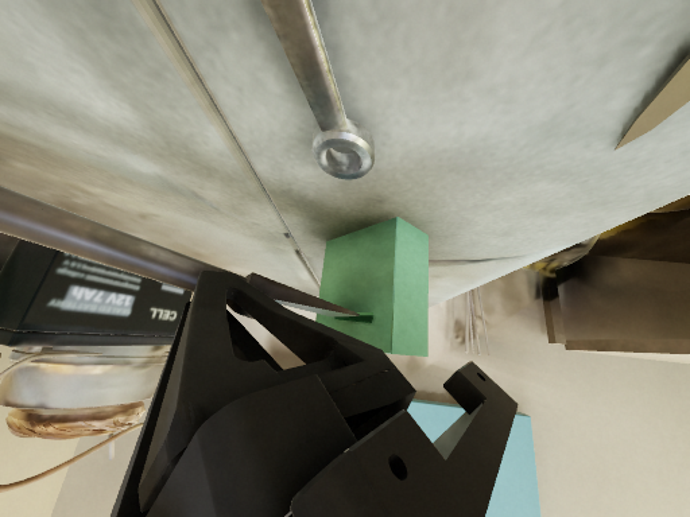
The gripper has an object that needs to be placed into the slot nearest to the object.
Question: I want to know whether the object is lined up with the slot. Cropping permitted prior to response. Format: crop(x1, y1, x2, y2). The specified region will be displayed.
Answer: crop(180, 130, 510, 460)
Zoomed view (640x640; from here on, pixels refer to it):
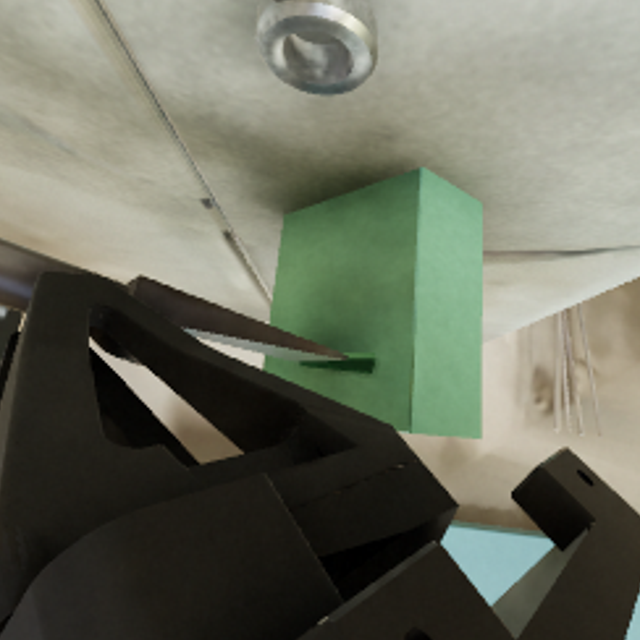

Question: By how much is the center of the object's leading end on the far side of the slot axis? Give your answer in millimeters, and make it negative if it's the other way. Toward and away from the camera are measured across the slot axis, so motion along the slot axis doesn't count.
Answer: 4

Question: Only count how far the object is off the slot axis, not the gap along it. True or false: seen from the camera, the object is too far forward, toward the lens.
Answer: False

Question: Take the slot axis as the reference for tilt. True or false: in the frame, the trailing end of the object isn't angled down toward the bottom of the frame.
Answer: True

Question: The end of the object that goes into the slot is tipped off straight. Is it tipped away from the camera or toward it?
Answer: toward

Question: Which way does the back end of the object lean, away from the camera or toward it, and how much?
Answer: Away from the camera, 9 degrees.
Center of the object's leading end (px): (318, 359)
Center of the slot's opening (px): (334, 362)
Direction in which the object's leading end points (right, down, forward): [0.82, 0.37, 0.45]
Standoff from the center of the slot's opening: 3 mm
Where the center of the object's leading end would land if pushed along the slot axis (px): (325, 361)
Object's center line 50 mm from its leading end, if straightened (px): (163, 330)
